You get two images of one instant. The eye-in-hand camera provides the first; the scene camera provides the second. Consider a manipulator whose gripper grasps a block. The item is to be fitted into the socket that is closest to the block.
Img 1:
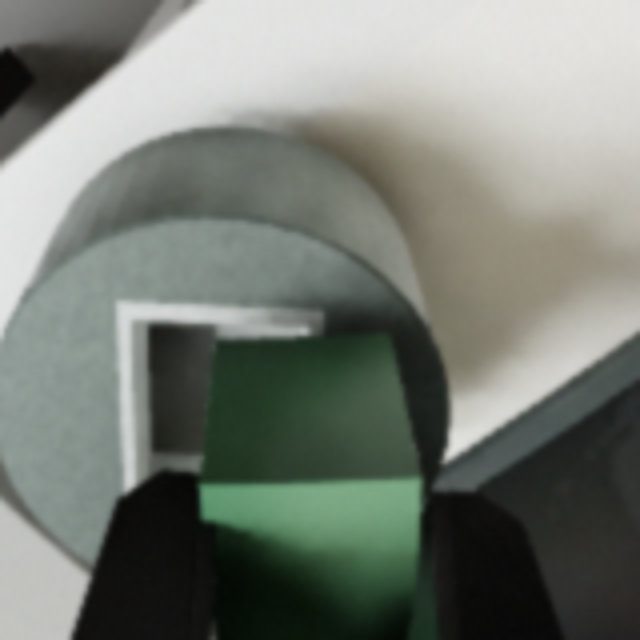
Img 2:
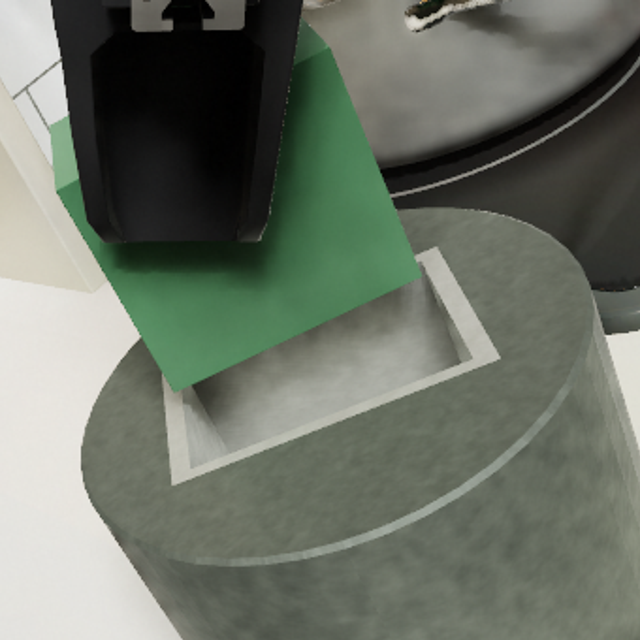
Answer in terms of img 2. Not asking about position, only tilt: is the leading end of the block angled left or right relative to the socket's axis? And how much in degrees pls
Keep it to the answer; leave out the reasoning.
0°
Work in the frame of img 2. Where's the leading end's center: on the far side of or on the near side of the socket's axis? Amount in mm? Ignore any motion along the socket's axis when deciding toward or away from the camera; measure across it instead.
far side, 13.9 mm
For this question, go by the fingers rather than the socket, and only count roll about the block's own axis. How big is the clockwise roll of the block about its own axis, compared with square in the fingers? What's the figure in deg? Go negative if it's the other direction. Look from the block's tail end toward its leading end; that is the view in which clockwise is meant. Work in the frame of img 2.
-7
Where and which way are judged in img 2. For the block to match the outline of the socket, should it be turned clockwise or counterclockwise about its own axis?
clockwise
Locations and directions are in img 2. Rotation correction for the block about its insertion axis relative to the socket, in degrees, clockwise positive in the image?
+4
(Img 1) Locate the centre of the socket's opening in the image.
(218, 433)
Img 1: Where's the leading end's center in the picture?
(305, 444)
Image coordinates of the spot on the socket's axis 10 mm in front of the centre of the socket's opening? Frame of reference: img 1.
(215, 469)
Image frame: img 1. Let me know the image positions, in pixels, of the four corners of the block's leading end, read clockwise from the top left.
(214, 338), (389, 333), (385, 534), (230, 540)
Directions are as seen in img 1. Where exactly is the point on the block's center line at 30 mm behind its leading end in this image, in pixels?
(312, 570)
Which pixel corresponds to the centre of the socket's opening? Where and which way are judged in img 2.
(310, 361)
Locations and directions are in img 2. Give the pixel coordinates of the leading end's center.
(276, 294)
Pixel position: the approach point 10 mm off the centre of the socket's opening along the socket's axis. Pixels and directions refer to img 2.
(284, 307)
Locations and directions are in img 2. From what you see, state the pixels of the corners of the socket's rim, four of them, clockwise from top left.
(178, 362), (421, 260), (473, 359), (190, 469)
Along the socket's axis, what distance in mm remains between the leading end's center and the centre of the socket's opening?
4.3 mm
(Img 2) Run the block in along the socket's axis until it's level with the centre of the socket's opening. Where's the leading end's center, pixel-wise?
(286, 316)
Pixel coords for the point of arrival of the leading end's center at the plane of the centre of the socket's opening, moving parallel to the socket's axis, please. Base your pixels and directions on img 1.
(304, 429)
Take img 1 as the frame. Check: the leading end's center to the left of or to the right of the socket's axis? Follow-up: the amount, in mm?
right, 13.8 mm
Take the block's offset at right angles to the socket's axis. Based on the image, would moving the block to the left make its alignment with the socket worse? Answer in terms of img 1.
No
